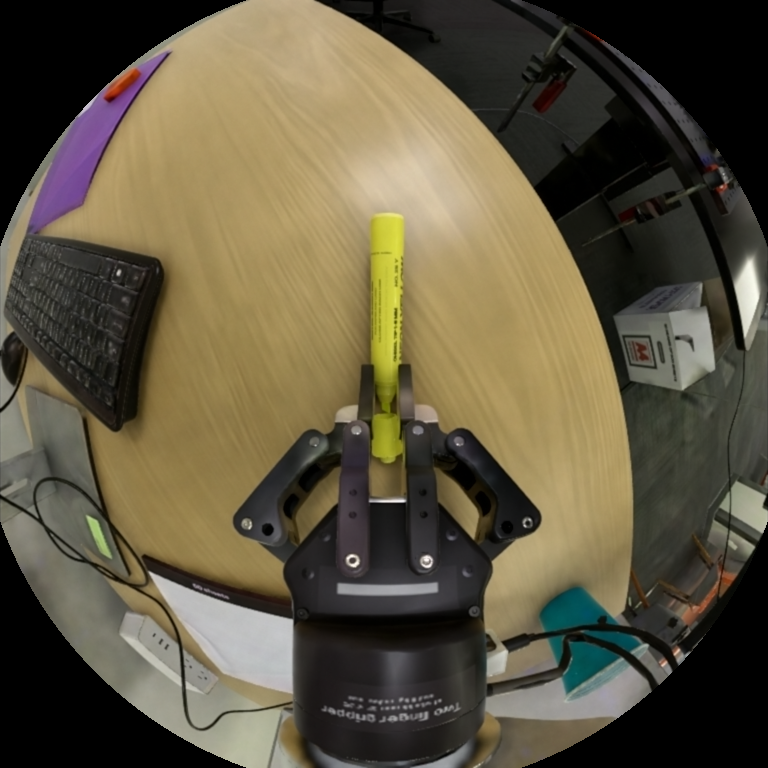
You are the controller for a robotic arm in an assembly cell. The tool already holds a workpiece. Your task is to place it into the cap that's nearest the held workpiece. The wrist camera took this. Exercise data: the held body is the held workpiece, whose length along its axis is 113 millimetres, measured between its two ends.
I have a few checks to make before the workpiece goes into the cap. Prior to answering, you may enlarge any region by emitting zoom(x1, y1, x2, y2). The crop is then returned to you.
zoom(340, 350, 440, 450)
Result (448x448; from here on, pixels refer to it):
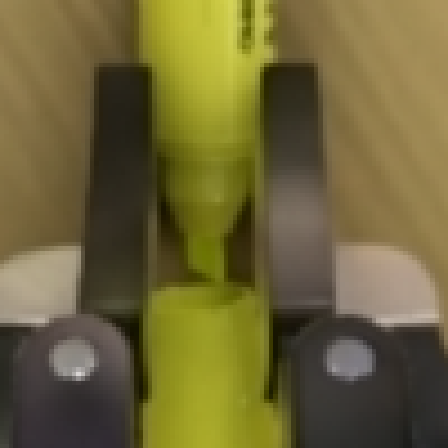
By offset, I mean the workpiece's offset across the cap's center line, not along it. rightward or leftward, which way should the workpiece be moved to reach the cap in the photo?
leftward
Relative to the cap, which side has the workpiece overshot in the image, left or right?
Right
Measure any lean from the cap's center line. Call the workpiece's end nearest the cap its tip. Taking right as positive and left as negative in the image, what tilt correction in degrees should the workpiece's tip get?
5°
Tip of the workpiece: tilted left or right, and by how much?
Left by 5°
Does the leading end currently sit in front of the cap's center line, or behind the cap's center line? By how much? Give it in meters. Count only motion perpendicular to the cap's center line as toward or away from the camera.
Hard to tell from this view: somewhere between 0.0020 m behind and 0.0120 m behind. I'd look again from closer, or from another side.
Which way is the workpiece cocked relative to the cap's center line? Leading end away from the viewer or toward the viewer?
Away
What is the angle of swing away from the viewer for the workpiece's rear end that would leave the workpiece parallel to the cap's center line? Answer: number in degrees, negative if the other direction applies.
12
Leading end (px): (211, 280)
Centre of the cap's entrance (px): (197, 297)
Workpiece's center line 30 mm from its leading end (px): (214, 64)
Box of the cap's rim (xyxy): [147, 285, 246, 311]
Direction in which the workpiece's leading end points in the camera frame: [-0.01, 0.94, 0.34]
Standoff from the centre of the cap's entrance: 0.0009 m
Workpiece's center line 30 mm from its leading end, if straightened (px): (191, 57)
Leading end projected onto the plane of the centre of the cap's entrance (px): (212, 286)
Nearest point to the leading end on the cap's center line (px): (196, 291)
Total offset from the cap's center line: 0.0057 m
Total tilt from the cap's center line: 13 degrees
